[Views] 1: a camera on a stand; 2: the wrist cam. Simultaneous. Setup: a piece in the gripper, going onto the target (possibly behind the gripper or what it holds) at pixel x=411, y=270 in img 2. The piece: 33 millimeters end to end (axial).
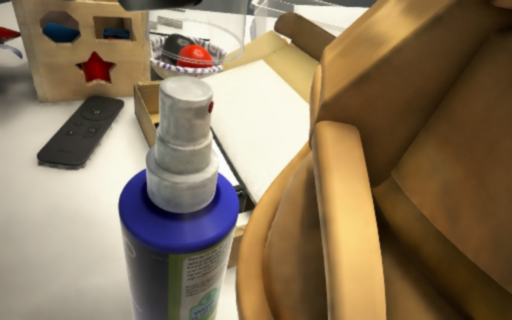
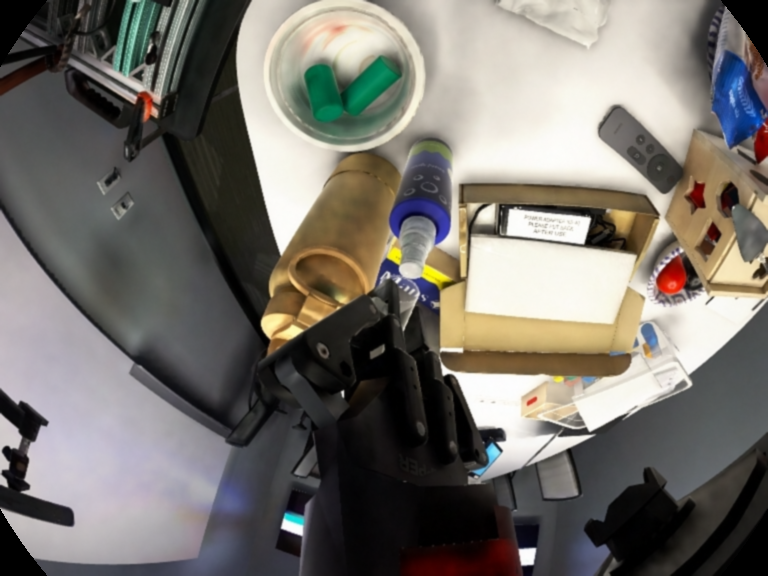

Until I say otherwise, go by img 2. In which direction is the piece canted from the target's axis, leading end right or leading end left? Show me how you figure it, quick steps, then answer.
Leading end at (399,289)
10 mm back along its center line: (395,300)
If it were straight, that would be at (396,300)
The difference has a component of 1.4 px left
At about 1.54 px/mm, that's 1.4 / 1.54 = 0.9 mm
Its rear end leans asin(0.9 / 10) = 5° that way, so its leading end points right
So: Right
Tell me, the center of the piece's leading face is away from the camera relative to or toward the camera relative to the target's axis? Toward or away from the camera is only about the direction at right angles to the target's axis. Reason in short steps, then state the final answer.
Img 2: leading end at (399,289), target at (411,270)
Img 1: leading end at (196,40), target at (186,86)
Let g be the gap along the axis, d the offset away from img 2's camera, and s the offset to the right in img 2
s ≈ -5.2 mm
In img 2 it looks 13.5 mm out along the axis: 0.73 g + 0.68 d + 0.01 s = 13.5
In img 1 it looks 1.9 mm across the axis (right is positive): 1.0 d - 0.09 s = 1.9
Solving: g = 17.2 mm, d = 1.4 mm
So: Away
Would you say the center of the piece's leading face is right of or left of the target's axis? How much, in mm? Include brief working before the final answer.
Leading end at (399,289), target at (411,270)
Gap along the axis ≈ 17.1 mm
Pushed straight on, it lands at (403,270)
Its miss has a component of 7.3 px left
Scale that way ≈ 1.42 px/mm
Offset = 7.3 / 1.42 = 5.1 mm
So: 5.1 mm left
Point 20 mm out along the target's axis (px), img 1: (190,24)
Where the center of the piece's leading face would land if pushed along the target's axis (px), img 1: (192,94)
